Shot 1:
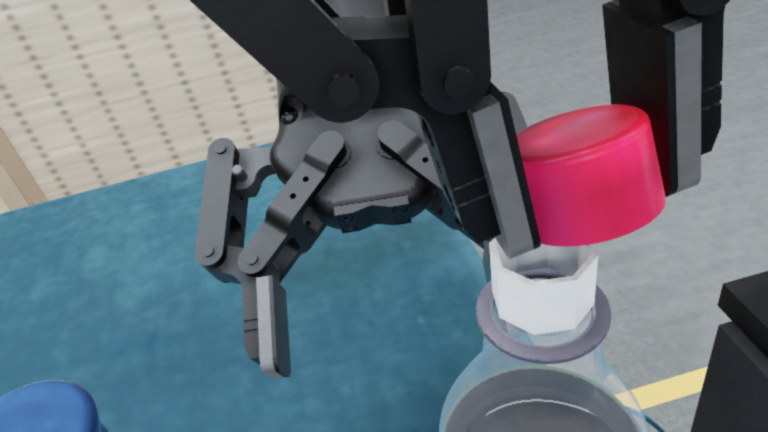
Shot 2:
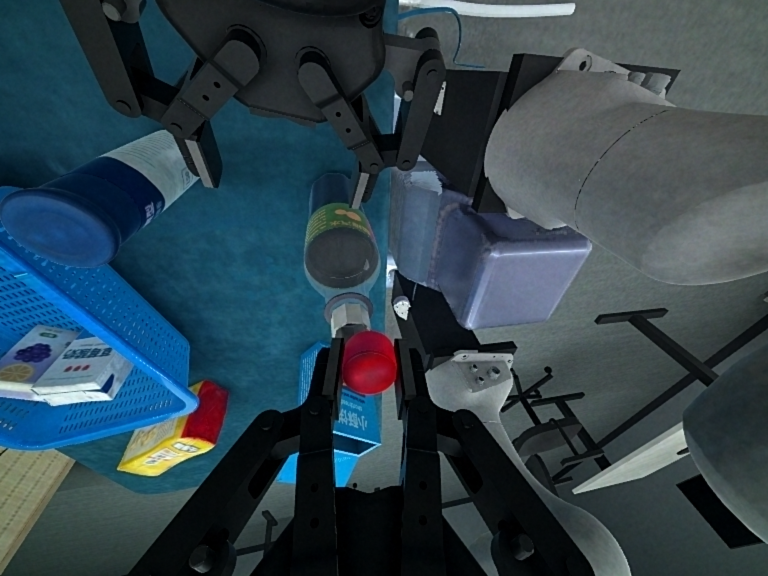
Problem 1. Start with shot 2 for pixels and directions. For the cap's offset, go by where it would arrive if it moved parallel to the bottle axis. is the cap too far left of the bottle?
no
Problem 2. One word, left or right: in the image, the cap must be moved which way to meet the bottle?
left
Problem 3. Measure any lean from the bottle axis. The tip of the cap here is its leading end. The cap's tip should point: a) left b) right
a
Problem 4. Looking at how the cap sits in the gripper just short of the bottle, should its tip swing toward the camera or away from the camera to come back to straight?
Its tip should swing 19° toward the camera.
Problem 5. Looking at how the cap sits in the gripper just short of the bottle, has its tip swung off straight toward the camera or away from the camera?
Its tip has swung 19° away from the camera.
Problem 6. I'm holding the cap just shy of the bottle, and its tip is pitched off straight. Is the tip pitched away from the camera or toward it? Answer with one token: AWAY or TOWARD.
AWAY
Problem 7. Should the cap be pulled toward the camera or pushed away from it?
pulled
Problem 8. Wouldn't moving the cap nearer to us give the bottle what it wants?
Yes
